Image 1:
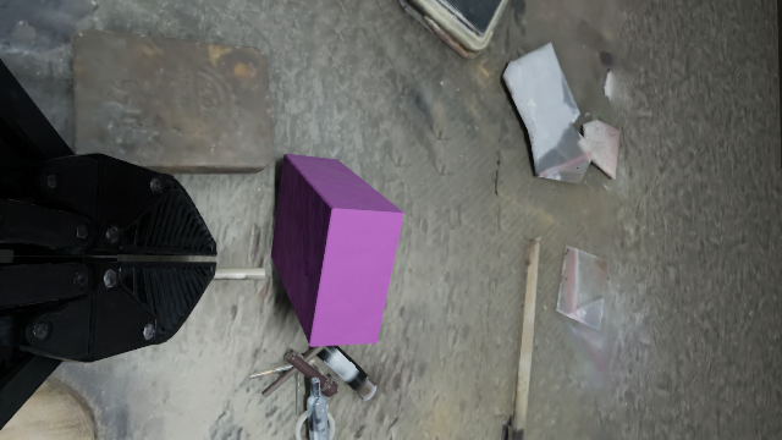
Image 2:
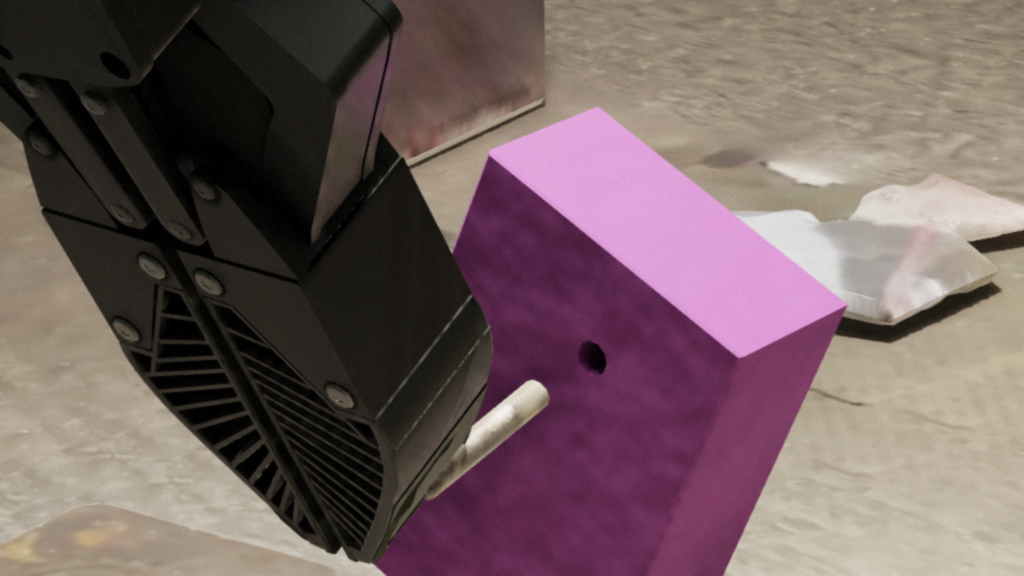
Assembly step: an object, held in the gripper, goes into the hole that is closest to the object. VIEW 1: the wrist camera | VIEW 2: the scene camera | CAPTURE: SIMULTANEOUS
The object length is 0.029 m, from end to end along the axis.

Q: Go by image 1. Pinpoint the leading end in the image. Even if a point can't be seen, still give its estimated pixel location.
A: [264, 273]

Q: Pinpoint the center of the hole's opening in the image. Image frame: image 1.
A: [306, 268]

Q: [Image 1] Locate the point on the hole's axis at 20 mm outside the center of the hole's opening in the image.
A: [256, 267]

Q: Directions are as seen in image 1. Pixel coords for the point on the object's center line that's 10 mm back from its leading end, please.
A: [238, 274]

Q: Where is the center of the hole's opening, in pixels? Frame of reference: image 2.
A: [592, 358]

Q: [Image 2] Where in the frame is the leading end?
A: [537, 393]

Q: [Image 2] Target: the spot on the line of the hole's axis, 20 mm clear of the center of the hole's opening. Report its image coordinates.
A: [512, 396]

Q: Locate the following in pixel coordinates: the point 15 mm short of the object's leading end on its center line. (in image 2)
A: [478, 440]

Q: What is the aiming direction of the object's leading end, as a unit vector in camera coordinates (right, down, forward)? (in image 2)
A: [0.61, -0.47, 0.63]

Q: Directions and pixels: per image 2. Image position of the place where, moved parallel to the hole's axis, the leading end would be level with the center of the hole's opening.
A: [603, 361]

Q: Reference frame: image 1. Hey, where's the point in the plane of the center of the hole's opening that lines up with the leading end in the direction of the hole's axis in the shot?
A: [306, 274]

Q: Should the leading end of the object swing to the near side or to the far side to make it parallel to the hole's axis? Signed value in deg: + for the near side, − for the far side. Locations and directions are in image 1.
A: -11

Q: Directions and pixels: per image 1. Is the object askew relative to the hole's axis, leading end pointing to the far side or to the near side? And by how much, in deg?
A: Near side, 11°

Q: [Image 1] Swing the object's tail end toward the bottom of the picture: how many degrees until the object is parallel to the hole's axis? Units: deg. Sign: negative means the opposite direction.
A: -1

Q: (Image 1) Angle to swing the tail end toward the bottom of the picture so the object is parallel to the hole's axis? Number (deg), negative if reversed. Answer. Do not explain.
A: -1

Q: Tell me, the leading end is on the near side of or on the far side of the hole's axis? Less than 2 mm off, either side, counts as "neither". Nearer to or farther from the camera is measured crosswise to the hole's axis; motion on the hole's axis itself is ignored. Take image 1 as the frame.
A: neither

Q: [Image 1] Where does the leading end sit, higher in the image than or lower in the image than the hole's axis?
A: Lower

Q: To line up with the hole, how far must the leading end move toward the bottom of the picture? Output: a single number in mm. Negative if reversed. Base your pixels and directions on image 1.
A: -2.4

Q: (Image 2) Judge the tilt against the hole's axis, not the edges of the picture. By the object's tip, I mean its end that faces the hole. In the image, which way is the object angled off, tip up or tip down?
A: Tip up

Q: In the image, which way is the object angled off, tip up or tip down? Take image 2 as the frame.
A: Tip up

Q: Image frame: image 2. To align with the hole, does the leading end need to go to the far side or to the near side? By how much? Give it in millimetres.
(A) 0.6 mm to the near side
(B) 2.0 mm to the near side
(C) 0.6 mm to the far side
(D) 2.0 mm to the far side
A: D

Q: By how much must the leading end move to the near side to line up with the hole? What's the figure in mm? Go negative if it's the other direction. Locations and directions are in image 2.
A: -2.0
